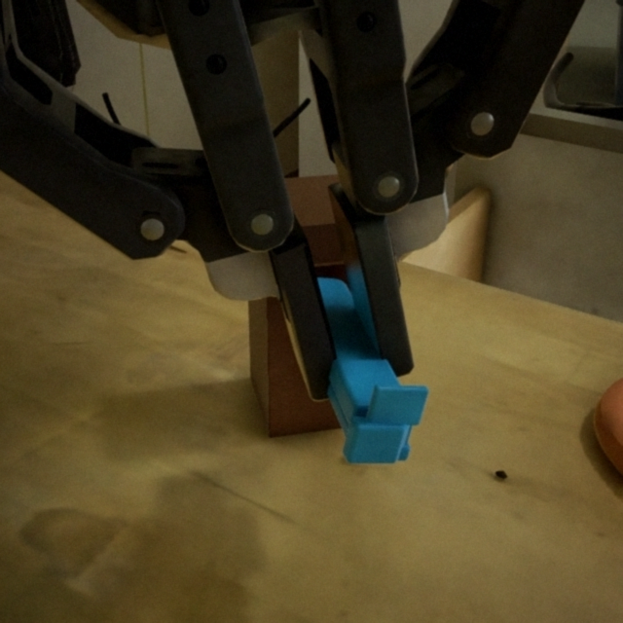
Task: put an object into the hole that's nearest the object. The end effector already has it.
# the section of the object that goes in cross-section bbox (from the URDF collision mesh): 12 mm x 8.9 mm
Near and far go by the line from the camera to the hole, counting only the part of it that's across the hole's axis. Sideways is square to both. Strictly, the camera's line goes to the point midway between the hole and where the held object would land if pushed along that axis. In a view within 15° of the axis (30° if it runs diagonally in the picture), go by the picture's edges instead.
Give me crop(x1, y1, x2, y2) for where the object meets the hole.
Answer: crop(230, 240, 390, 400)
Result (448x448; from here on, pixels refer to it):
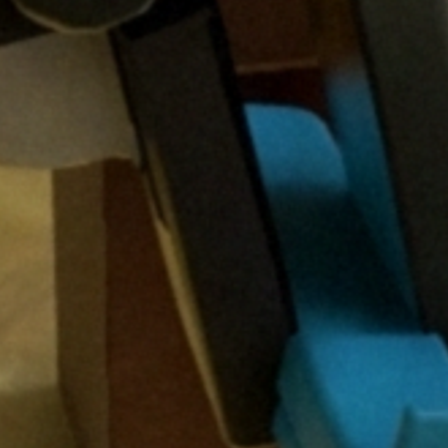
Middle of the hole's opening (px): [277, 118]
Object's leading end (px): [241, 147]
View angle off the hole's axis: 31.5 deg
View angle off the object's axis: 31.3 deg
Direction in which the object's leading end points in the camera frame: [-0.22, -0.49, 0.85]
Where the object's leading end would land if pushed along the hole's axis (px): [221, 108]
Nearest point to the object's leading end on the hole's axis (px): [298, 158]

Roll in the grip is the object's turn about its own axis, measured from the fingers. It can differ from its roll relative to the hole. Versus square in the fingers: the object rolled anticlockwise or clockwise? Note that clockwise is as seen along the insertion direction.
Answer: Clockwise

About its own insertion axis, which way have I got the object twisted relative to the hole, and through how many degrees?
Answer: Clockwise, through 10.3 degrees.

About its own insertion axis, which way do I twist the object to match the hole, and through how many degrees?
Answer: Counterclockwise, through 10.3 degrees.

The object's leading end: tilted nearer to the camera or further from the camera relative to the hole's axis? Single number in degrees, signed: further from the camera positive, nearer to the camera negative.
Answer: 0.4

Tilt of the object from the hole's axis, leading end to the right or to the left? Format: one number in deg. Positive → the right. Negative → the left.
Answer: 0.4

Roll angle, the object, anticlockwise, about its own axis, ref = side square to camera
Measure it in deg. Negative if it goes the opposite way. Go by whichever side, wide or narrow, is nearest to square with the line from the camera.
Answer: -33.4

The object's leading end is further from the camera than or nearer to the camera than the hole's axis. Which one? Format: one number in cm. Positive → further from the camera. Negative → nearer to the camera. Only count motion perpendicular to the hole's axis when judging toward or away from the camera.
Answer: -0.36

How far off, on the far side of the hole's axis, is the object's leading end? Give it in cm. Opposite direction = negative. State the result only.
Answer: -0.36

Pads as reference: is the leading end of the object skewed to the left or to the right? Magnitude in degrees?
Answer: Left, 1.1 deg
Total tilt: 0.6 deg
